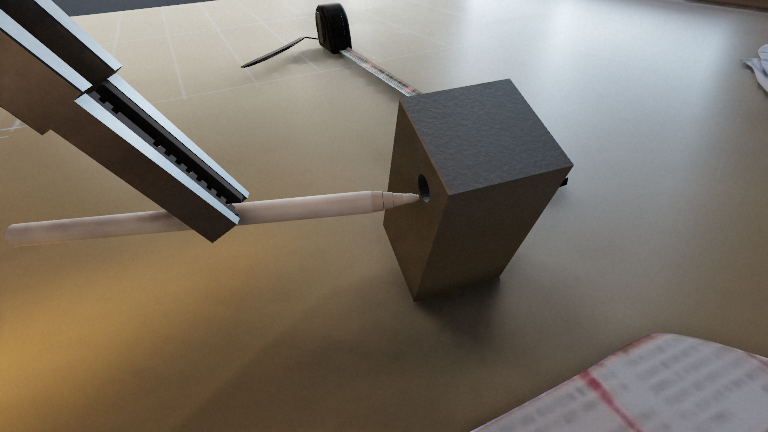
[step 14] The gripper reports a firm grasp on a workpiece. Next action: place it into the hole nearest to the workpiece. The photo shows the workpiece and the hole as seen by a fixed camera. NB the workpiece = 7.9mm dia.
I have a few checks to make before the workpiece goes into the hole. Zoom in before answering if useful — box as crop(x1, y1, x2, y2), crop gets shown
crop(330, 130, 460, 260)
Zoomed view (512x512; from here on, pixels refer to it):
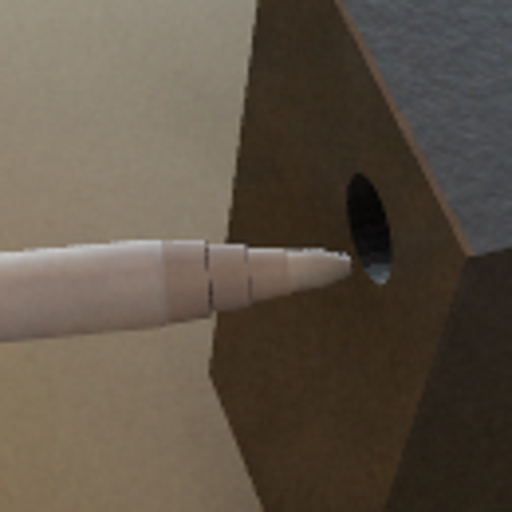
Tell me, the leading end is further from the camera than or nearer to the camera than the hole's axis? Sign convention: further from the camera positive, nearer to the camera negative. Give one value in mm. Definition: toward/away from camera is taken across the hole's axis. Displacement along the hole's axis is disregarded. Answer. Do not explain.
+0.5
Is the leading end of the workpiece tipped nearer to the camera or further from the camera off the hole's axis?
nearer
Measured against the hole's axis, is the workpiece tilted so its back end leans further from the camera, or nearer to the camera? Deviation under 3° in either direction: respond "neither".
further
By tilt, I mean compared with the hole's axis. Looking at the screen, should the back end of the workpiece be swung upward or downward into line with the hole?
downward
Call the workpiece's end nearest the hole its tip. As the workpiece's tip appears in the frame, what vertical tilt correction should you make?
Tip tilted up
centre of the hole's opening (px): x=369, y=228
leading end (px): x=354, y=265
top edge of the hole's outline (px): x=356, y=173
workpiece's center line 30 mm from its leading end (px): x=22, y=296
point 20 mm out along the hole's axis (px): x=156, y=278
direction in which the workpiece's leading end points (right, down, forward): [1.00, -0.09, 0.00]
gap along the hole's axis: 1.9 mm
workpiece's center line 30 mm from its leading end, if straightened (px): x=30, y=342
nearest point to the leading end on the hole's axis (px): x=348, y=233
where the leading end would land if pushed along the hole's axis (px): x=374, y=260
